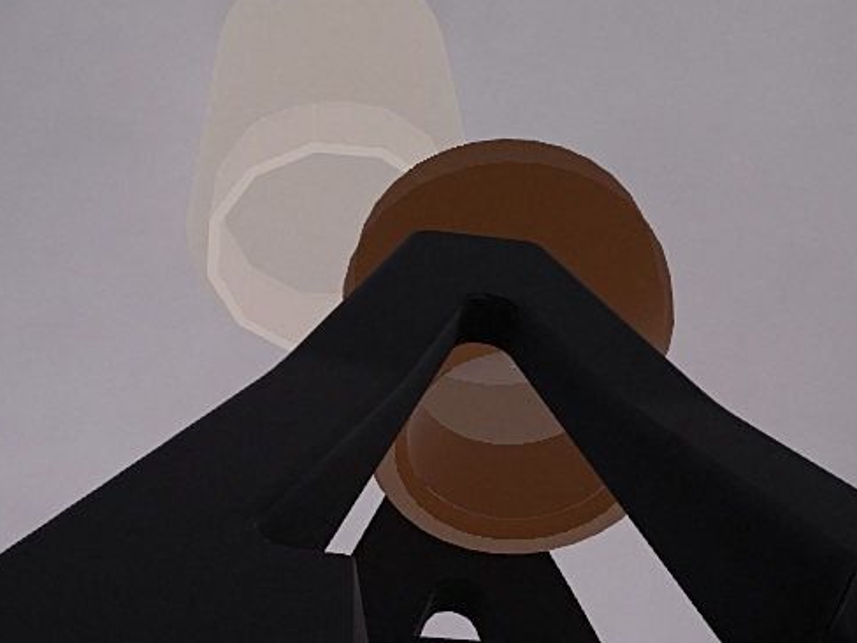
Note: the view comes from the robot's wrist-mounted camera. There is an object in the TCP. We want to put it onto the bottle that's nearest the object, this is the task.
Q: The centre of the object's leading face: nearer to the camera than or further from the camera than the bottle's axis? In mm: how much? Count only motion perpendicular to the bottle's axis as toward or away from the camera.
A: 0.6 mm nearer
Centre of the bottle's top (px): [336, 255]
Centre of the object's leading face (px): [504, 269]
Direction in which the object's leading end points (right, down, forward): [-0.05, -0.51, 0.86]
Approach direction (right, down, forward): [-0.13, -0.50, 0.85]
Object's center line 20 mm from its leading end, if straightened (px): [526, 365]
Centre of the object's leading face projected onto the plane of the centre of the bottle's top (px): [495, 231]
